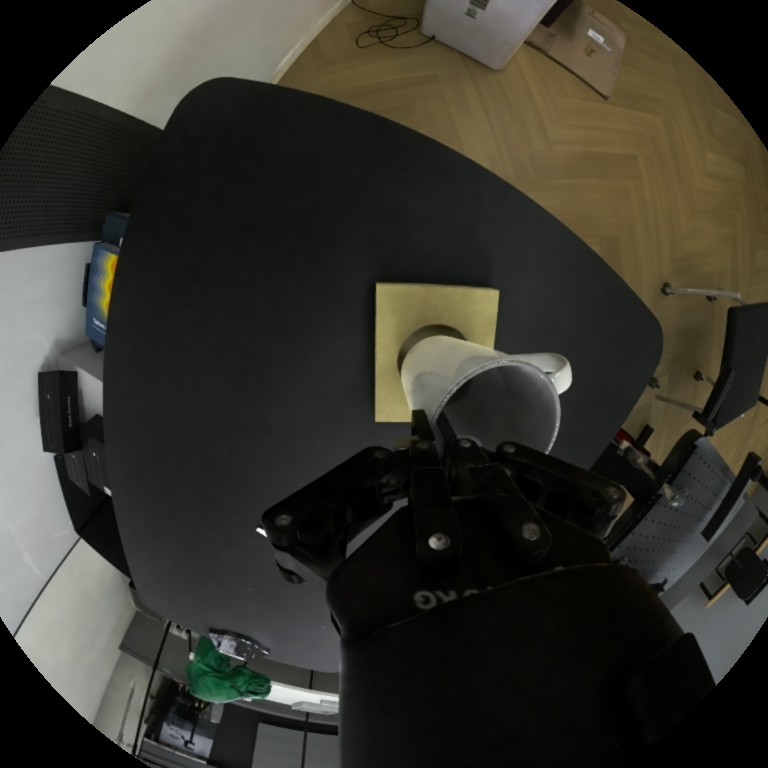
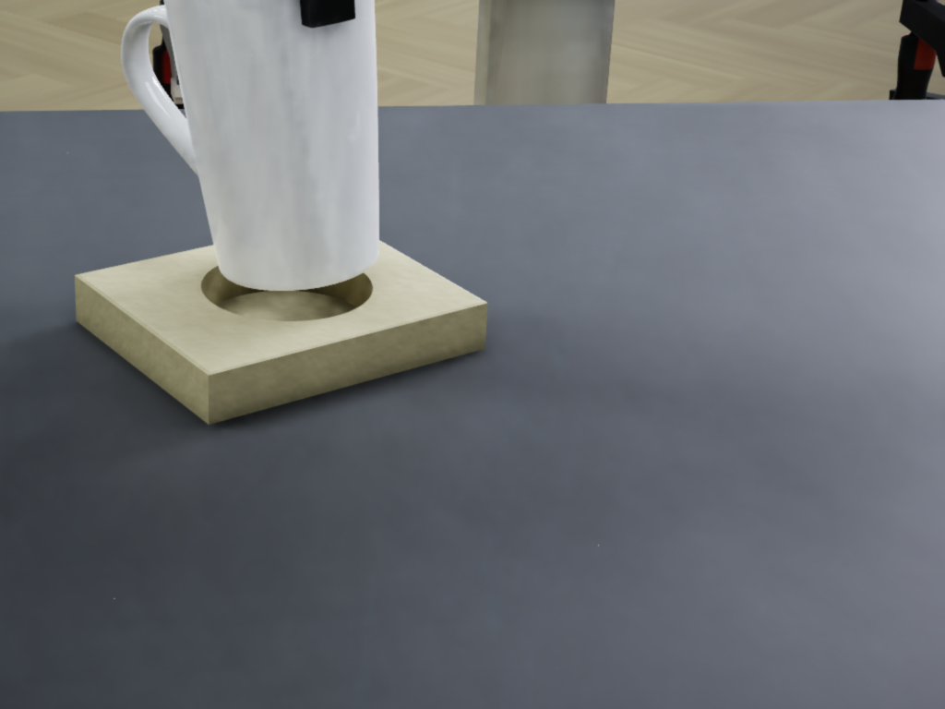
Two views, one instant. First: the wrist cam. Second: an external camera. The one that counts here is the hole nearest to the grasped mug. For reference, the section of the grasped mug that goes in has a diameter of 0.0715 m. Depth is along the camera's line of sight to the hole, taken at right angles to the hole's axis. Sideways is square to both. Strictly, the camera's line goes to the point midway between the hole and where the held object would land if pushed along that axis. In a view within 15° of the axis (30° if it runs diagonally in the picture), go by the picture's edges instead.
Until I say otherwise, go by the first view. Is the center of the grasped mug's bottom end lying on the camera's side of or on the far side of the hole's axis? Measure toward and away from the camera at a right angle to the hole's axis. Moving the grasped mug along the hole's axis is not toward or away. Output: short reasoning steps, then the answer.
The first view: leading end at (437,372), hole at (436,362)
The second view: leading end at (299,261), hole at (287,285)
Let g be the gap along the axis, d the offset away from the first view's camera, and s the offset to the right in the first view
s ≈ -2.9 mm
In the first view it looks 8.5 mm out along the axis: 0.36 g + 0.93 d + 0.01 s = 8.5
In the second view it looks 10.2 mm out along the axis: 0.92 g + 0.35 d + 0.18 s = 10.2
Solving: g = 9.6 mm, d = 5.5 mm
Answer: far side

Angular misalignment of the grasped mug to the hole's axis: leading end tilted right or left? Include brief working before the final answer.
Leading end at (437,372)
50 mm back along its center line: (455,389)
If it were straight, that would be at (449,394)
The difference has a component of 7.6 px right
At about 1.3 px/mm, that's 7.6 / 1.3 = 5.8 mm
Its rear end leans asin(5.8 / 50) = 7° that way, so its leading end points left
Answer: left

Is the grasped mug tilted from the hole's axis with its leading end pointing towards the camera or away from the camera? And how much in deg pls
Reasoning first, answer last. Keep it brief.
Leading end at (437,372)
50 mm back along its center line: (455,389)
If it were straight, that would be at (449,394)
The difference has a component of 1.3 px towards the camera
At about 1.15 px/mm, that's 1.3 / 1.15 = 1.1 mm
Its rear end leans asin(1.1 / 50) = 1° that way, so its leading end points away from the camera
Answer: away, 1°
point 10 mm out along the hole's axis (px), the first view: (438,365)
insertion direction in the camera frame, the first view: [-0.02, -0.38, 0.92]
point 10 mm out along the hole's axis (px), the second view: (287,263)
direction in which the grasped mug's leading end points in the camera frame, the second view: [0.07, 0.91, 0.40]
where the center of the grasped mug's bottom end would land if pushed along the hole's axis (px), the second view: (299,282)
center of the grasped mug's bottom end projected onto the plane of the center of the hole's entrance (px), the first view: (435,368)

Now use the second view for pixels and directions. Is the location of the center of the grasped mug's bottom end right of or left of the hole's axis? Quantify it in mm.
right, 5.1 mm

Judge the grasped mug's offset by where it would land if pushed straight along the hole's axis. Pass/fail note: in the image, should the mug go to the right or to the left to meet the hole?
To the left
